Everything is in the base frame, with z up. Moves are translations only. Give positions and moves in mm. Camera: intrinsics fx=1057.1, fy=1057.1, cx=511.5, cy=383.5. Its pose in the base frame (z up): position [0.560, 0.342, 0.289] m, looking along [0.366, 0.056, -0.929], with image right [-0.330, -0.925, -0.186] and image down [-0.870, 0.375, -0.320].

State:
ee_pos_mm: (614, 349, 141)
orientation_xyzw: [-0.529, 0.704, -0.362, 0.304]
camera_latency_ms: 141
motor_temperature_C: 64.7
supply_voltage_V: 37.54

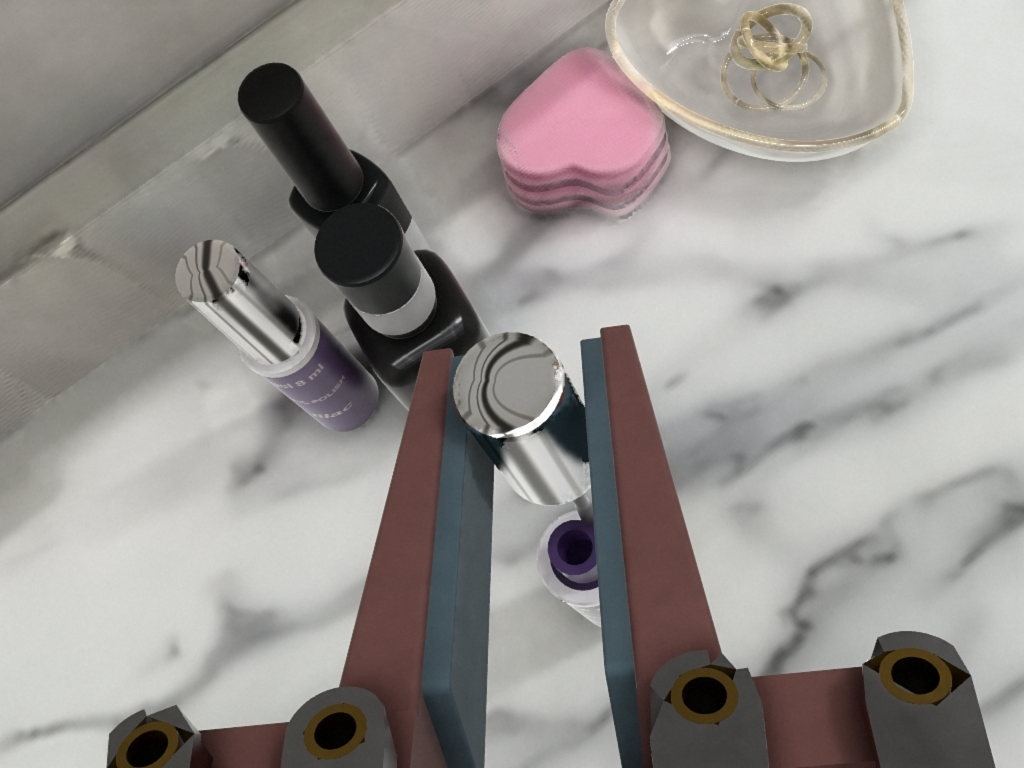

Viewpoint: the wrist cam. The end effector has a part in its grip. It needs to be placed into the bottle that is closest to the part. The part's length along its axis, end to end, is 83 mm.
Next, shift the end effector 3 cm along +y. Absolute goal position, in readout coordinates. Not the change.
(614, 379, 141)
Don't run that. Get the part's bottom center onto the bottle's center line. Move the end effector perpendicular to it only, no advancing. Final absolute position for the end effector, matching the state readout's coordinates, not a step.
(610, 354, 141)
